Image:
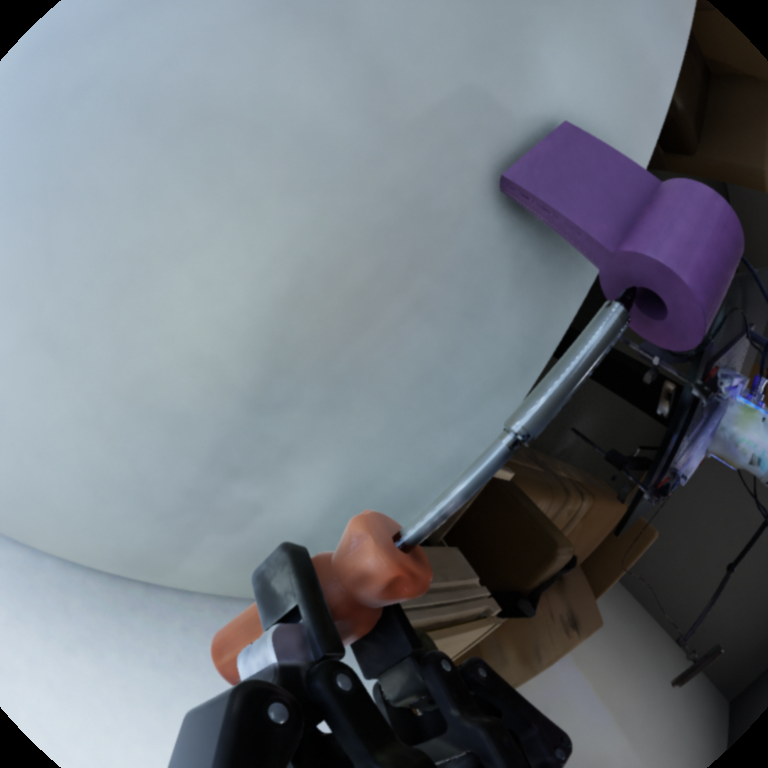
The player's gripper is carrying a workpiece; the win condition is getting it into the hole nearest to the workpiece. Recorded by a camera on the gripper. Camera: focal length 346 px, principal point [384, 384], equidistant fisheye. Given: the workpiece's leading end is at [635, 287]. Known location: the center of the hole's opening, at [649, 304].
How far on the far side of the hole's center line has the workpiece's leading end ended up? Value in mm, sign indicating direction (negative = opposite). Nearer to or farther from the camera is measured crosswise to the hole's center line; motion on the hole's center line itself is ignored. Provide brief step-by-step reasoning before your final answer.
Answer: Leading end at [635, 287], hole at [649, 304]
Gap along the axis ≈ 0.7 mm
Pushed straight in, it lands at [636, 285]
Its miss has a component of 5.6 px closer to the camera
Scale that way ≈ 1.8 px/mm
Offset = 5.6 / 1.8 = 3.1 mm
So: -3.1

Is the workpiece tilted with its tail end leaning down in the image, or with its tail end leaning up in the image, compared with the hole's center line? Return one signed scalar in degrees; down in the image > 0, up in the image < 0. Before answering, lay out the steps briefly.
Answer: Leading end at [635, 287]
50 mm back along its center line: [537, 411]
If it were straight, that would be at [537, 411]
The difference has a component of 0.4 px down in the image
At about 3.7 px/mm, that's 0.4 / 3.7 = 0.1 mm
Its tail end leans asin(0.1 / 50) = 0° that way
So: 0

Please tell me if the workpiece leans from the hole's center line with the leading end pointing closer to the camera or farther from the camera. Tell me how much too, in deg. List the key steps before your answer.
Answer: If it were straight, the workpiece would be seen about 54° from end-on
It's seen about 55° from end-on
Its tail end leans 55 - 54 = 1° farther from the camera, so its leading end points closer to the camera
So: 1° closer

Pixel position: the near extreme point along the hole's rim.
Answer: [657, 294]

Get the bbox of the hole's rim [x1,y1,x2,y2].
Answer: [632, 286, 667, 320]

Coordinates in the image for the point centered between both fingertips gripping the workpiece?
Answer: [319, 569]

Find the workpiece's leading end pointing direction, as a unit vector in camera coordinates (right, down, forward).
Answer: [0.69, -0.72, -0.07]

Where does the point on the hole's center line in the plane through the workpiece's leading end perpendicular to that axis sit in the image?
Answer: [648, 305]

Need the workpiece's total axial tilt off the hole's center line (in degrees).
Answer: 0
